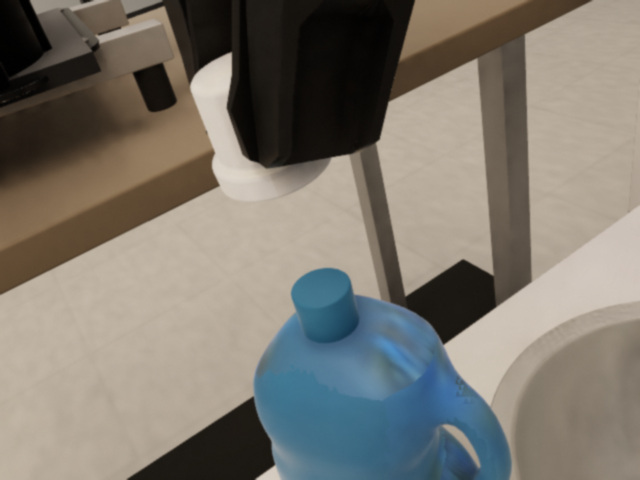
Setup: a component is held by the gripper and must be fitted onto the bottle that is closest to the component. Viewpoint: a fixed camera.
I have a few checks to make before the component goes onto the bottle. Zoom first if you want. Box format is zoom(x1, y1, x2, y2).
zoom(160, 140, 420, 400)
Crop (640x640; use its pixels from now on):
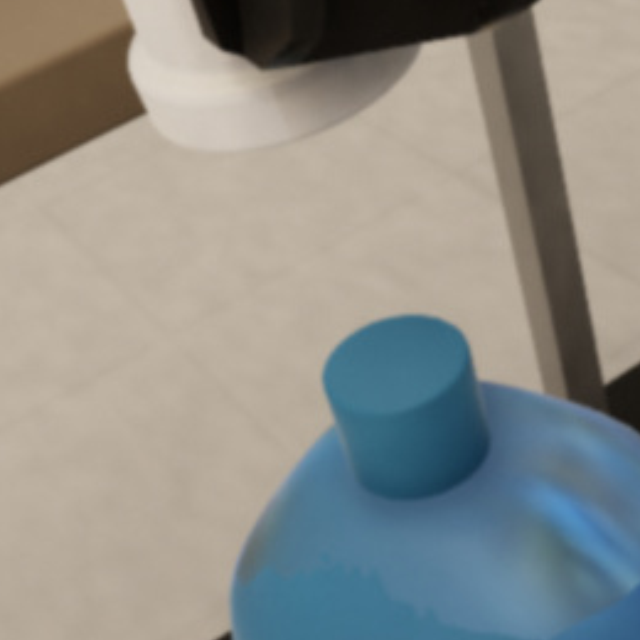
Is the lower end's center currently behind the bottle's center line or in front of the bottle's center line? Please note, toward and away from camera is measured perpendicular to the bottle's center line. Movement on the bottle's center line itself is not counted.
in front
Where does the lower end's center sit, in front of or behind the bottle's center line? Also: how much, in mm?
in front, 1 mm
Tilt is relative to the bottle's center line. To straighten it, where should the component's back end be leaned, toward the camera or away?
It should be leaned away from the camera.
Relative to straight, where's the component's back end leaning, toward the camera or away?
It's leaning toward the camera.
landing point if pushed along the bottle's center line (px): [379, 370]
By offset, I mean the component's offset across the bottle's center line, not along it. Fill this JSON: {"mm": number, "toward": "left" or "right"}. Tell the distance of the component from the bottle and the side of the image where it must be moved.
{"mm": 2, "toward": "right"}
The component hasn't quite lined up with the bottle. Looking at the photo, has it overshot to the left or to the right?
It has overshot to the left.
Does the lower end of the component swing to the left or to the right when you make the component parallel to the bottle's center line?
left
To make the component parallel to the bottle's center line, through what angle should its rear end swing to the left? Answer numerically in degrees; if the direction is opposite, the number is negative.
-4
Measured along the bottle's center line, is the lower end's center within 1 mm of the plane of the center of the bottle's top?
no
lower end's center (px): [287, 66]
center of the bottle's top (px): [394, 360]
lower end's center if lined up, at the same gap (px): [305, 56]
